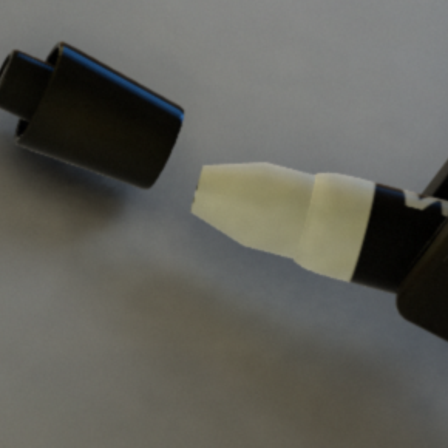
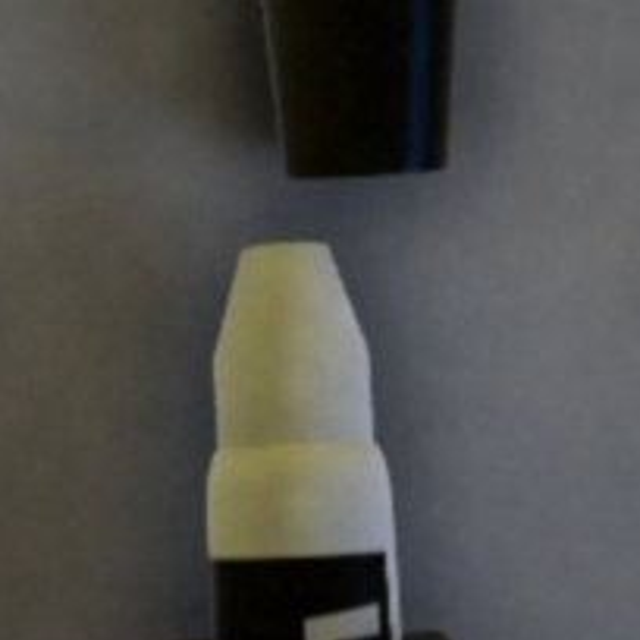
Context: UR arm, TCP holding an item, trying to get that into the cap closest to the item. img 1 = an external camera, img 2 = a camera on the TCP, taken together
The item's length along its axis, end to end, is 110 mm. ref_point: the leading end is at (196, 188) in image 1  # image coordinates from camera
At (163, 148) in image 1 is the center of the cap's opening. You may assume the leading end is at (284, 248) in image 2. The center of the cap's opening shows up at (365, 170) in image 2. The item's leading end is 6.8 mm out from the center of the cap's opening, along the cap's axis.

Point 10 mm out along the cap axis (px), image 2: (368, 276)
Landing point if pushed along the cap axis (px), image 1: (160, 172)
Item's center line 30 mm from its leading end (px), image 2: (301, 568)

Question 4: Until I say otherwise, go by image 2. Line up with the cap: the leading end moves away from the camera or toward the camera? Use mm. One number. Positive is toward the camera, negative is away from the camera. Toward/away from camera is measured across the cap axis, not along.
-2.3

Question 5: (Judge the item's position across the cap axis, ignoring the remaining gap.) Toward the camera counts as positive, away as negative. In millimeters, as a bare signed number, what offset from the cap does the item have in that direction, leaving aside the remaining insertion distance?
2.3

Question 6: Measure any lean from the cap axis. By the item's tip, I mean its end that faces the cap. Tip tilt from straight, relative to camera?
12.1° away from the camera.

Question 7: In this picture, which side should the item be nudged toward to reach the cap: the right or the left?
It should be nudged toward the right.

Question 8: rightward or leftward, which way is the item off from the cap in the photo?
leftward
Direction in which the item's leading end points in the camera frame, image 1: [-0.97, -0.26, -0.03]
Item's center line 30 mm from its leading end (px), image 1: (370, 234)
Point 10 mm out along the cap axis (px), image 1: (216, 172)
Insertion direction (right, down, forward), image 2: [-0.06, -0.98, -0.16]
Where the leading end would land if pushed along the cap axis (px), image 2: (281, 175)
